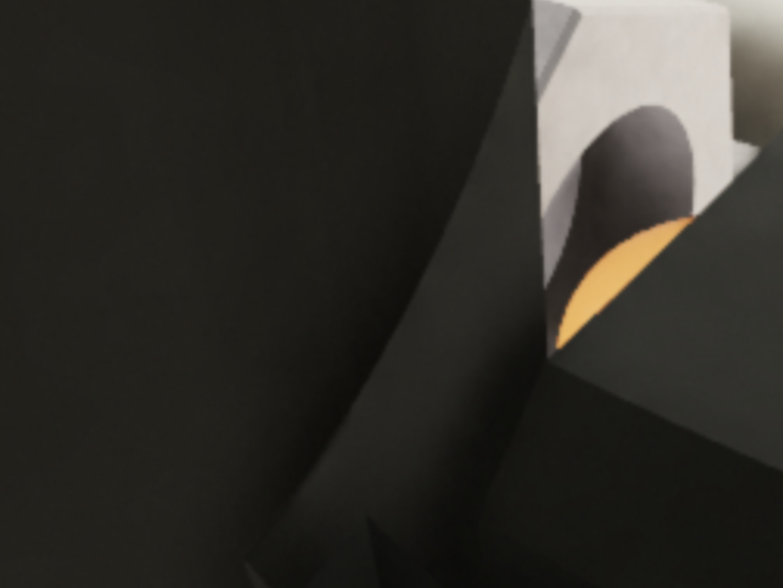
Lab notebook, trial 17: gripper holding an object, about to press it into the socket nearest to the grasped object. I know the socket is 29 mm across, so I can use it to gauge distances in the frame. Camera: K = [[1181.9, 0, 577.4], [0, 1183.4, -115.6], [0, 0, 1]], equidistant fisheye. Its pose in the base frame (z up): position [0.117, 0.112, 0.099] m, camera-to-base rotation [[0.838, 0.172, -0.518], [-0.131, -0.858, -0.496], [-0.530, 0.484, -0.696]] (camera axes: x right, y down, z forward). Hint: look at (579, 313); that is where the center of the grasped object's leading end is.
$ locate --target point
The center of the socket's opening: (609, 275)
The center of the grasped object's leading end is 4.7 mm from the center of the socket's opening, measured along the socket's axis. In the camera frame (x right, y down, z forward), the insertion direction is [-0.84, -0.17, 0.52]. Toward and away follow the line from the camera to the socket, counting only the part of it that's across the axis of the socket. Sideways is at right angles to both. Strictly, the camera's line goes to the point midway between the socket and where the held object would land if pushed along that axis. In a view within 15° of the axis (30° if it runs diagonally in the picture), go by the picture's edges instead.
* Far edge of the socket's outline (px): (669, 300)
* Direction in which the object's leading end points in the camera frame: [-0.85, -0.17, 0.51]
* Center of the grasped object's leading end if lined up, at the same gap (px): (660, 294)
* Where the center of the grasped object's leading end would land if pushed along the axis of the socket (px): (523, 290)
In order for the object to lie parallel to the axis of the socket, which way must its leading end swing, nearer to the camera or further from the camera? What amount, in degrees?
Further, 0.8 degrees
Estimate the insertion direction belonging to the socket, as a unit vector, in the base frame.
[-1.00, 0.00, 0.00]
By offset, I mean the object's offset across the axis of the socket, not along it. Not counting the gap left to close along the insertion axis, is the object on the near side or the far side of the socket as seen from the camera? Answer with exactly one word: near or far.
near
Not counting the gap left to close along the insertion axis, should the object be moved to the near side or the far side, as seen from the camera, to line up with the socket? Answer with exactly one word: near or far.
far
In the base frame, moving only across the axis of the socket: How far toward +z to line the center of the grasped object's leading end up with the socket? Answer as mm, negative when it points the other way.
-10.0
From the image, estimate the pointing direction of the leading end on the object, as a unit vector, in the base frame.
[-1.00, 0.01, 0.01]
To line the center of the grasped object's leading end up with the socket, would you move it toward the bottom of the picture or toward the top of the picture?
Up
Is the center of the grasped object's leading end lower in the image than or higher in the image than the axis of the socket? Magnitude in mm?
Lower, 3.5 mm
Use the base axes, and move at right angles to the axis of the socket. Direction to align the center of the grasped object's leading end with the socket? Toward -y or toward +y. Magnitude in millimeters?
-y, 8.8 mm
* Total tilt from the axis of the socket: 0.9 degrees
